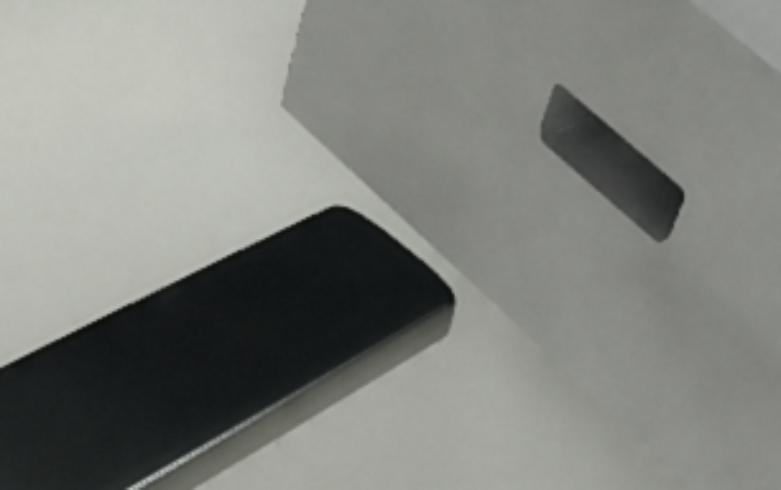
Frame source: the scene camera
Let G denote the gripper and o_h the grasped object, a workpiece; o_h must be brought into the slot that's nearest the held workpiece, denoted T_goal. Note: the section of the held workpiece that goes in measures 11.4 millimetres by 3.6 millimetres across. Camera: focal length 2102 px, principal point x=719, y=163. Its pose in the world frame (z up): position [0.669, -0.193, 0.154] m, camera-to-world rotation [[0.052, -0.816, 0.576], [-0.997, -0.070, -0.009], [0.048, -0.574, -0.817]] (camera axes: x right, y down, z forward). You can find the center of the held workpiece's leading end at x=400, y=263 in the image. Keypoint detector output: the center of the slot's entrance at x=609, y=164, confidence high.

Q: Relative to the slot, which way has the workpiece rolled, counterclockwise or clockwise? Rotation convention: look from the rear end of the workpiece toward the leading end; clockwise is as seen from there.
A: counterclockwise
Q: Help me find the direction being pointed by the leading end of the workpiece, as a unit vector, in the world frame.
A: [0.73, -0.59, -0.33]
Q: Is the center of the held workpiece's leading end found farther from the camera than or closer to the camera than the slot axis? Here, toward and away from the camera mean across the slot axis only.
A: closer
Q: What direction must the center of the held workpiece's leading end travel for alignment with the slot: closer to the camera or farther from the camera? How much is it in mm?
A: farther, 3 mm
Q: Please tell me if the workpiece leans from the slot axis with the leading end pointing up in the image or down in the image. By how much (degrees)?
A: up, 4°
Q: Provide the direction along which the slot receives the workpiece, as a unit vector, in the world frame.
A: [0.69, -0.62, -0.37]
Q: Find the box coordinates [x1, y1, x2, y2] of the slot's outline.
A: [536, 80, 687, 248]
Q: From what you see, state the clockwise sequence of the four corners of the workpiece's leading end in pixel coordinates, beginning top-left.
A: x=343, y=195, x=467, y=295, x=458, y=333, x=336, y=233
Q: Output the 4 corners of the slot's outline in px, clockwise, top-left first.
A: x=556, y=80, x=687, y=192, x=664, y=248, x=536, y=137
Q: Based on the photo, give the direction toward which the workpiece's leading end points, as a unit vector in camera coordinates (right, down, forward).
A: [0.61, -0.37, 0.70]
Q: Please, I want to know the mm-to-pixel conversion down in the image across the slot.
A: 14.2
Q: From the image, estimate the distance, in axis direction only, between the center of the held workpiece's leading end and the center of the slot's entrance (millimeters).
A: 22 mm
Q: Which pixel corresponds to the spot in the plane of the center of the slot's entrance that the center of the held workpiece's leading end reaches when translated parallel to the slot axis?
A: x=633, y=156
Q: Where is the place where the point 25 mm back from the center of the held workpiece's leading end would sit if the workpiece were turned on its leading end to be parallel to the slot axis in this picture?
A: x=55, y=423
